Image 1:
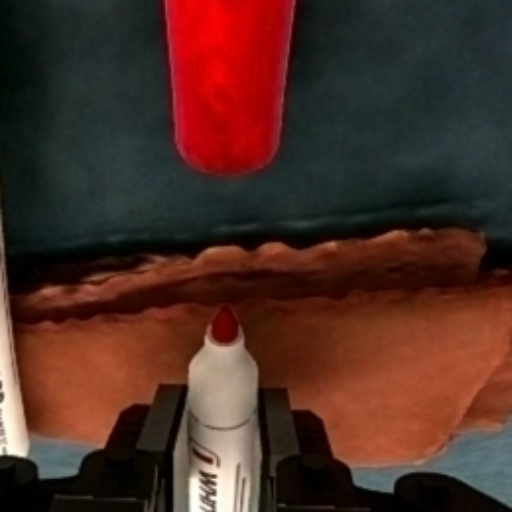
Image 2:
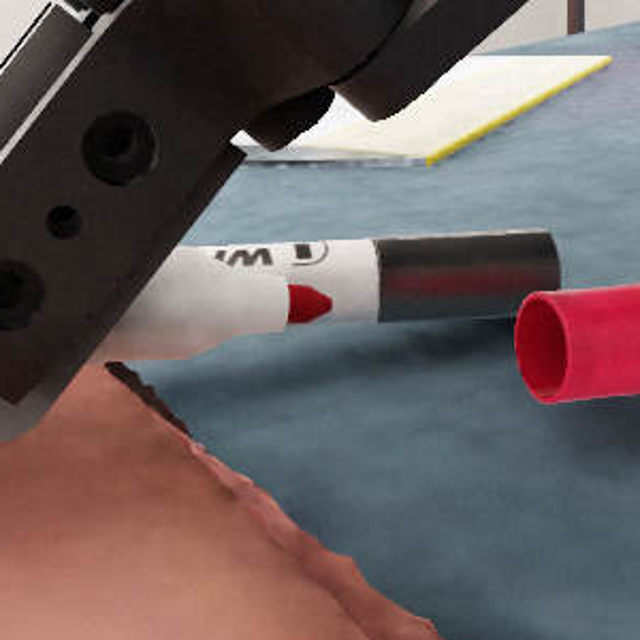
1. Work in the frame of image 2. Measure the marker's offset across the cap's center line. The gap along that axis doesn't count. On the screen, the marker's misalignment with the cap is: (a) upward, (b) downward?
(a) upward
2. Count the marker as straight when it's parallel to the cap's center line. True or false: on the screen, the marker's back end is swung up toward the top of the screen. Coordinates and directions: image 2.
True
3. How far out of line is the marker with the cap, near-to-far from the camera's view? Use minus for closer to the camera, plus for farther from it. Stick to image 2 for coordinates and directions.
-3 mm
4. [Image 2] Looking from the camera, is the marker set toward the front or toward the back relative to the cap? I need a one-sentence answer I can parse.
It is set toward the front.
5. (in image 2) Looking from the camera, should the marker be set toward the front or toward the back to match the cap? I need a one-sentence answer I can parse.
It should be set toward the back.
